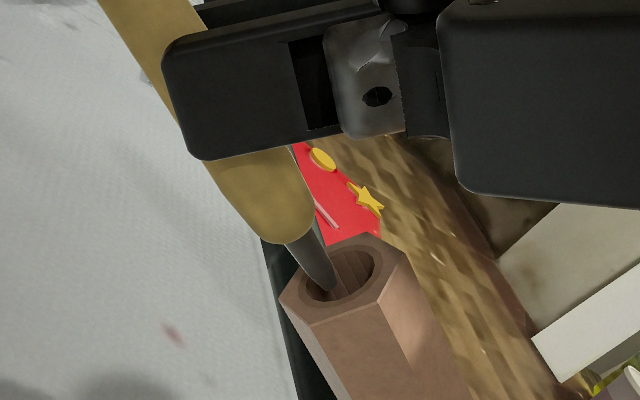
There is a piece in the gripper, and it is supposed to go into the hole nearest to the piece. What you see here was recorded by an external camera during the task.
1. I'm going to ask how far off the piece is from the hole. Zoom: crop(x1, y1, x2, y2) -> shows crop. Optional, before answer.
crop(200, 120, 450, 370)
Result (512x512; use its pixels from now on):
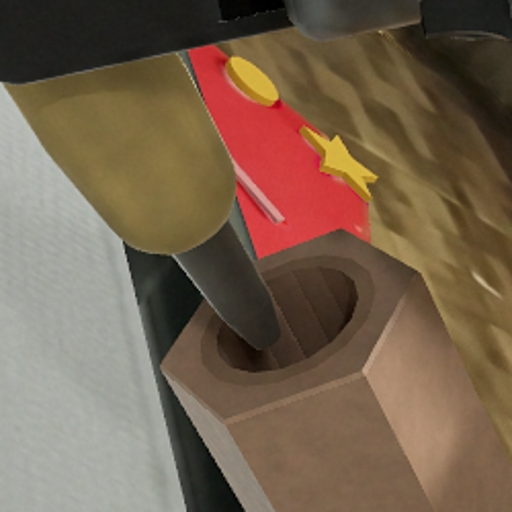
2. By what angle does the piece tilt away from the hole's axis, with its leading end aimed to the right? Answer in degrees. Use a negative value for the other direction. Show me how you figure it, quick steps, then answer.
Leading end at [267, 338]
30 mm back along its center line: [127, 126]
If it were straight, that would be at [146, 115]
The difference has a component of 21.9 px to the left
At about 10.22 px/mm, that's 21.9 / 10.22 = 2.1 mm
Its tail end leans asin(2.1 / 30) = 4° that way, so its leading end points to the right
=> 4
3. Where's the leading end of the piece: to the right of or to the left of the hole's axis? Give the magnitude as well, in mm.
left, 2.8 mm
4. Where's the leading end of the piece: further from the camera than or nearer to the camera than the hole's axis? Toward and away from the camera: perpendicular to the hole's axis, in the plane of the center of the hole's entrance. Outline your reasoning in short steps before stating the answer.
Leading end at [267, 338], hole at [286, 317]
Gap along the axis ≈ 0.5 mm
Pushed straight in, it lands at [269, 341]
Its miss has a component of 13.0 px nearer to the camera
Scale that way ≈ 5.28 px/mm
Offset = 13.0 / 5.28 = 2.5 mm
=> nearer
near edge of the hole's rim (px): [308, 358]
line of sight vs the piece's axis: 56°
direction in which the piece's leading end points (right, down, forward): [0.47, 0.75, 0.47]
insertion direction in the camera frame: [0.40, 0.78, 0.48]
